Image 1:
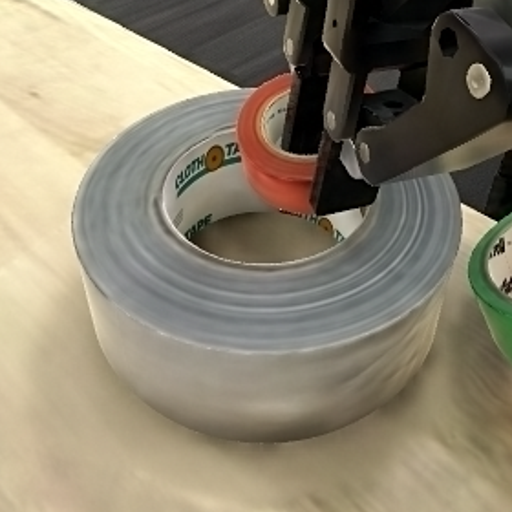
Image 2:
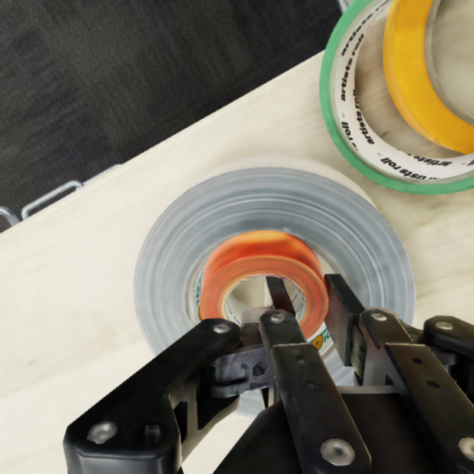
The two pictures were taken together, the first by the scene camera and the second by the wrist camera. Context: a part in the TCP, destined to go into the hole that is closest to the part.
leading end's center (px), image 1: [314, 154]
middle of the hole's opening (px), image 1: [266, 186]
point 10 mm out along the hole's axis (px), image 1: [266, 166]
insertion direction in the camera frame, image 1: [0.01, 0.81, 0.59]
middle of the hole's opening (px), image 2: [266, 308]
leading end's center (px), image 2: [262, 280]
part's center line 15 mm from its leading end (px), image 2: [264, 302]
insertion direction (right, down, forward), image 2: [0.14, -0.33, 0.93]
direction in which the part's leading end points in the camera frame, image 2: [-0.01, -0.51, 0.86]
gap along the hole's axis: 9.1 mm
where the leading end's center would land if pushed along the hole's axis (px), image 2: [263, 272]
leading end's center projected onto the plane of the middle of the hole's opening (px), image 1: [313, 173]
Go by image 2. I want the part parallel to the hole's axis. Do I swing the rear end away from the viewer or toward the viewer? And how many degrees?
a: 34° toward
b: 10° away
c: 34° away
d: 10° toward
d
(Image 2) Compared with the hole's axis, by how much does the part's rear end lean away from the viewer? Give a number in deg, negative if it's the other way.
+10
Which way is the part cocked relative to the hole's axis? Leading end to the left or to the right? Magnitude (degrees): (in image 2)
left, 10°
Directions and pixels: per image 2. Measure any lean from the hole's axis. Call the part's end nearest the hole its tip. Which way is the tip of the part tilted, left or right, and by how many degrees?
Left, 10 degrees
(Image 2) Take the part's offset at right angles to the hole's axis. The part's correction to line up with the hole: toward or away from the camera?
Away
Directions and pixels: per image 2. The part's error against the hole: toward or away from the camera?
Toward
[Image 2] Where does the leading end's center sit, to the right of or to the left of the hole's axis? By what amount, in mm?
left, 3.9 mm
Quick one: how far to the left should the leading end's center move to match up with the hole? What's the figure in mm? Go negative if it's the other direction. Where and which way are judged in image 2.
-3.9
